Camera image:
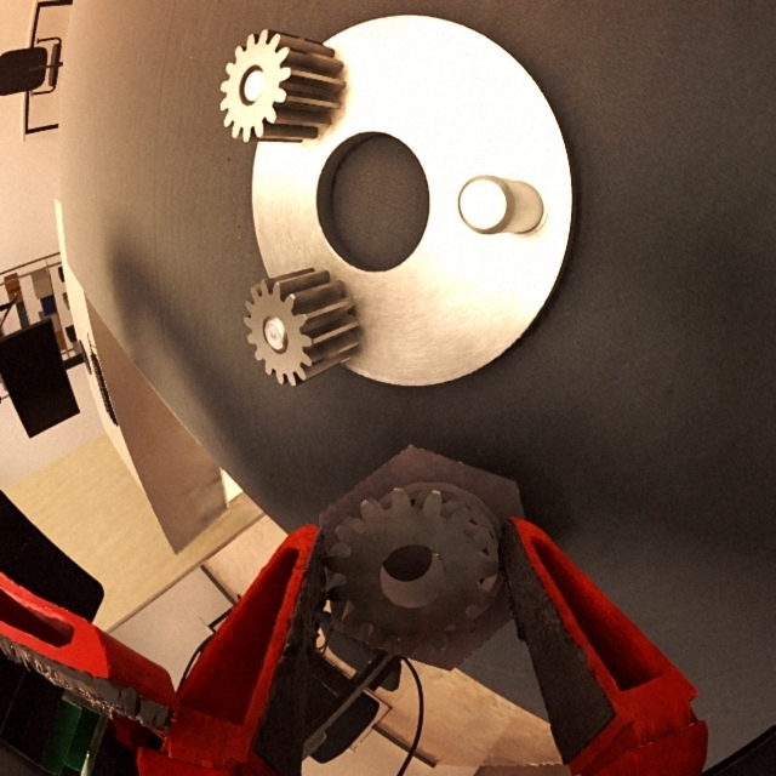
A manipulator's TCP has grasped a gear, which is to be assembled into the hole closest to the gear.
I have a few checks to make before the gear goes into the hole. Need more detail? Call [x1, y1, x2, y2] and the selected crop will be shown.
[190, 340, 530, 680]
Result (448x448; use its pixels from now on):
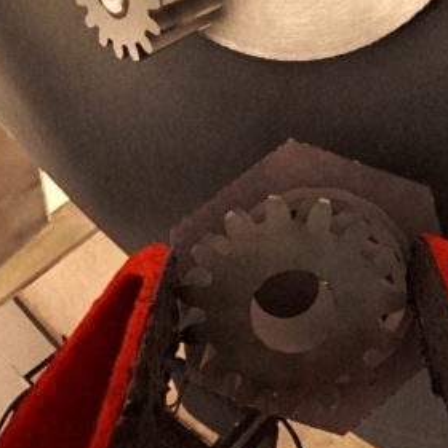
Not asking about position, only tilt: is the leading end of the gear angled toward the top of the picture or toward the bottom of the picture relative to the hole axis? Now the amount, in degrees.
12.7 degrees up
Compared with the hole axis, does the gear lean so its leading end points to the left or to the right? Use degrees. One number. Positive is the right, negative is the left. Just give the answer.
-1.0
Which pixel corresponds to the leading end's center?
(285, 286)
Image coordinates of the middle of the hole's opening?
(317, 286)
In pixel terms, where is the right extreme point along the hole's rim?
(408, 281)
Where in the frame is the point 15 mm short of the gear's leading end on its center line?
(289, 300)
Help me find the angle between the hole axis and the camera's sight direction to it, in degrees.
5.9
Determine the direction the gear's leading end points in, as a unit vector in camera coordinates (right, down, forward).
[-0.01, 0.25, 0.97]
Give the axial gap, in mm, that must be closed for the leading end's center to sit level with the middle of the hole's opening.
Hard to tell from nearly end-on: about 3 to 16 mm. A side view would settle it.
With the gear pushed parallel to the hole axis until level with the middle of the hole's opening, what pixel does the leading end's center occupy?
(284, 287)
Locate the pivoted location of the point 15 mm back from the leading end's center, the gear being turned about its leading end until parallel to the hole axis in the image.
(288, 283)
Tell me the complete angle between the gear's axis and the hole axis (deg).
12.7
